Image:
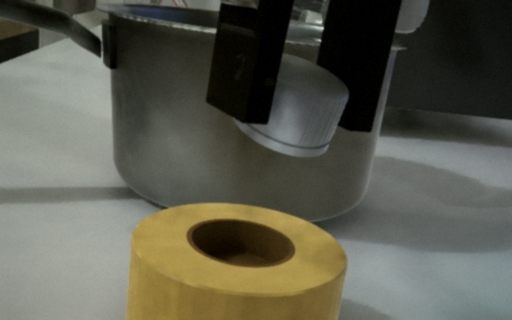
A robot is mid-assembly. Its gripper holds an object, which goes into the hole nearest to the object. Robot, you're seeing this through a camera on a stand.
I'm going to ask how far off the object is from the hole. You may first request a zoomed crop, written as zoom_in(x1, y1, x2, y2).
zoom_in(120, 30, 410, 320)
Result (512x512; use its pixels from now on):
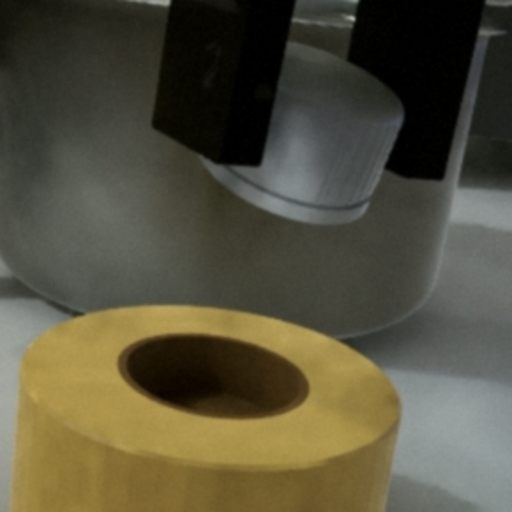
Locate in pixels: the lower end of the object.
(282, 171)
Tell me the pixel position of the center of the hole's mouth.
(213, 372)
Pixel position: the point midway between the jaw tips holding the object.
(294, 156)
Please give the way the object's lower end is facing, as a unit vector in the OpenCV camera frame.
[-0.30, 0.83, 0.47]
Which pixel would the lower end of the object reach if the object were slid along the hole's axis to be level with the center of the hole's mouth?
(253, 381)
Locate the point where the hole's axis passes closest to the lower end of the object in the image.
(239, 164)
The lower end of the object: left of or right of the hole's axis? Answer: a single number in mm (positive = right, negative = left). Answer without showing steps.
6.7
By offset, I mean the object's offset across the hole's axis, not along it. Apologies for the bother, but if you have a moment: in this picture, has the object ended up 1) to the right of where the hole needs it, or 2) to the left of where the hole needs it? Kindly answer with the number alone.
1
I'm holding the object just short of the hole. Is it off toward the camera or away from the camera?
It's off toward the camera.
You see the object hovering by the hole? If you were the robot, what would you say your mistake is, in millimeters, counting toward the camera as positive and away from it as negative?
+1.2 mm
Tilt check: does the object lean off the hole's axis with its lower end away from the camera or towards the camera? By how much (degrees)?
away, 12.9°
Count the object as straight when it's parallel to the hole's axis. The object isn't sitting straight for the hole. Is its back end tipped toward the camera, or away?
Toward
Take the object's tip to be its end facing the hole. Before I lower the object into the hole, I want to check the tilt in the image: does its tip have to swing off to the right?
Yes
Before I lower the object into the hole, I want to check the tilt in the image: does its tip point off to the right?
No
